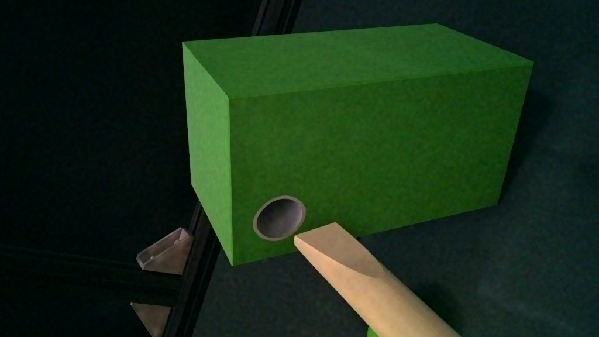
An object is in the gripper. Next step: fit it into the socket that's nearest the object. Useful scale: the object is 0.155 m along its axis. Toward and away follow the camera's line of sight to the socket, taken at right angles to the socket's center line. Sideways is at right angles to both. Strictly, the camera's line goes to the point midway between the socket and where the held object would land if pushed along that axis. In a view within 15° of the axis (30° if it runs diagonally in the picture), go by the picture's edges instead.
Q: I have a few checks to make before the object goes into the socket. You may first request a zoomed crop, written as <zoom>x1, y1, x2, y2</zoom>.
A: <zoom>230, 107, 460, 337</zoom>
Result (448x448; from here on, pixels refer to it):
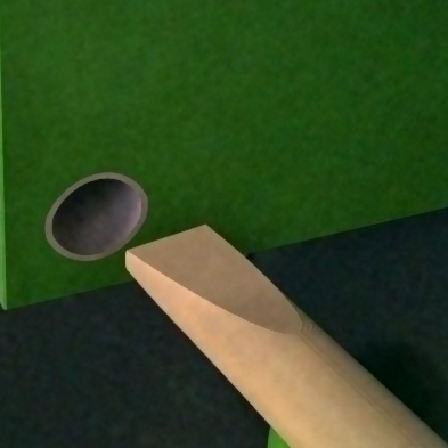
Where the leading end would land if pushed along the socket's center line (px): [127, 195]
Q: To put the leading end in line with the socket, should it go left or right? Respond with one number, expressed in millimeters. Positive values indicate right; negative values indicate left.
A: -6
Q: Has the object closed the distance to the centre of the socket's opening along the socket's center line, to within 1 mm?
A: No
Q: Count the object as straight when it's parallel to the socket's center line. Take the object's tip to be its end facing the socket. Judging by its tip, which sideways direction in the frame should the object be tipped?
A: Right
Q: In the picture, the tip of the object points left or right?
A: left
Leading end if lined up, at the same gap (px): [132, 267]
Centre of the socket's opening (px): [97, 217]
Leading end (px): [164, 244]
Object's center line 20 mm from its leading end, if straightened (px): [232, 332]
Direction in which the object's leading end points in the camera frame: [-0.49, -0.42, 0.76]
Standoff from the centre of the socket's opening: 13 mm
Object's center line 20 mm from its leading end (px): [246, 326]
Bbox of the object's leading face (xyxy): [123, 221, 204, 268]
